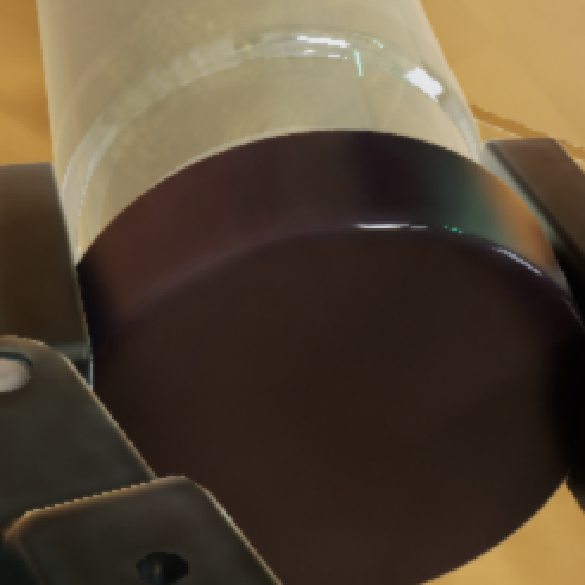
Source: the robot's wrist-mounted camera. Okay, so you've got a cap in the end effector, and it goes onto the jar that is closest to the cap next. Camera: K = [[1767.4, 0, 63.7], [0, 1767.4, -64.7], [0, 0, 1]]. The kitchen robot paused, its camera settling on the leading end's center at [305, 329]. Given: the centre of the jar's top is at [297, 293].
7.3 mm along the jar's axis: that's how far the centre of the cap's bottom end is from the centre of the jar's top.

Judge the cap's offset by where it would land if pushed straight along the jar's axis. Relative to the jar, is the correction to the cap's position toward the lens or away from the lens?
Away from the lens
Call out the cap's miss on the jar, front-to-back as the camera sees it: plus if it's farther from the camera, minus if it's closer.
-2.7 mm
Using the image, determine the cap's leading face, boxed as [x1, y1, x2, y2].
[52, 127, 554, 504]
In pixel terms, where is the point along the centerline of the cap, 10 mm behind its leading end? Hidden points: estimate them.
[329, 415]
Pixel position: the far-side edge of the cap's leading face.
[350, 494]
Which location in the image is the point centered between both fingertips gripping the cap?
[264, 238]
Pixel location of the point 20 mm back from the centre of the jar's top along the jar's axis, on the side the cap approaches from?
[344, 462]
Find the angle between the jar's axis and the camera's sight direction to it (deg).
44.5°
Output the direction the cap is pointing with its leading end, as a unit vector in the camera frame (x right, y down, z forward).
[-0.08, -0.52, 0.85]
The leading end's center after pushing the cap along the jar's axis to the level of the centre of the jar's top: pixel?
[290, 272]
